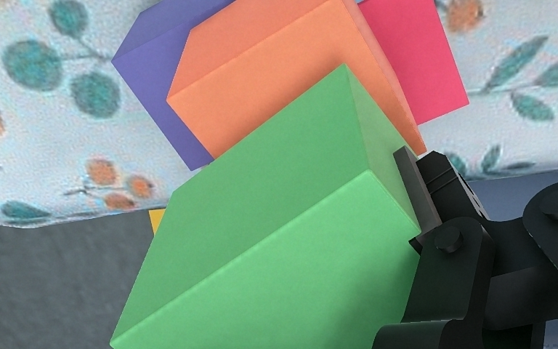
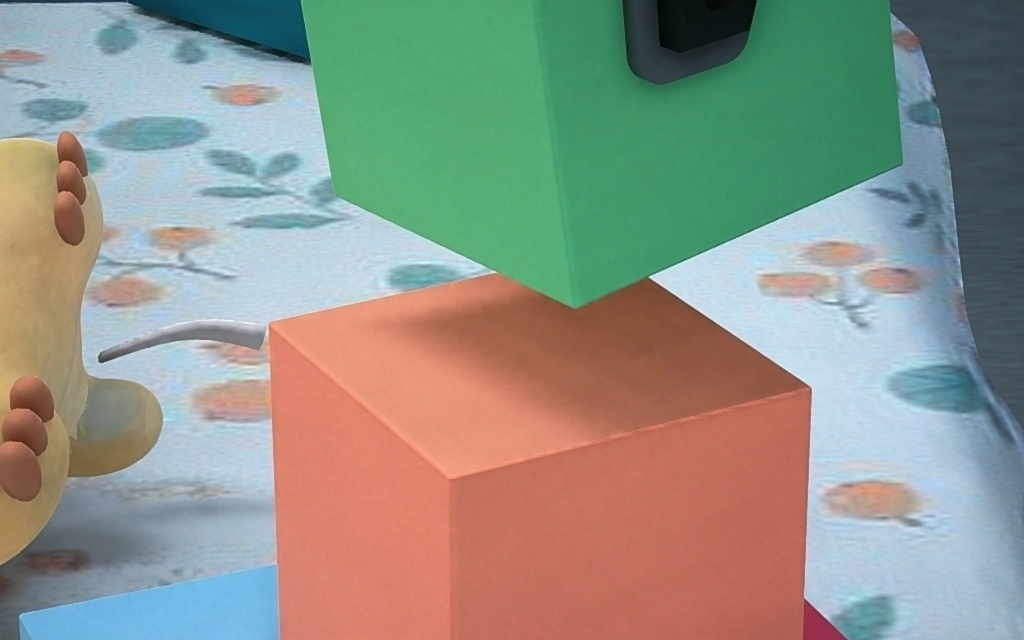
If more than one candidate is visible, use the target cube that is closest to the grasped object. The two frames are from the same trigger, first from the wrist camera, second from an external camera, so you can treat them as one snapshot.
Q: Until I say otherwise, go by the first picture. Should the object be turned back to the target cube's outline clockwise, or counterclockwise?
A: clockwise

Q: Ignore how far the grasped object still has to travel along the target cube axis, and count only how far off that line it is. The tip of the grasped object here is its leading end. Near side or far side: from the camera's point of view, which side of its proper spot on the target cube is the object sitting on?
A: Far side

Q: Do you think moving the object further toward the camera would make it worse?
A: No

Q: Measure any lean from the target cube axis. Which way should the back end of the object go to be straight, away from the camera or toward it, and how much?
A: Away from the camera, 8 degrees.

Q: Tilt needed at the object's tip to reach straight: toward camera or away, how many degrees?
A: Toward, 8°

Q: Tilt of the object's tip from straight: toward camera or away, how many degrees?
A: Away, 8°

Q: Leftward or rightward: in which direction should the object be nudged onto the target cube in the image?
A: Leftward

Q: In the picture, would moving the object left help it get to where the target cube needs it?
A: Yes
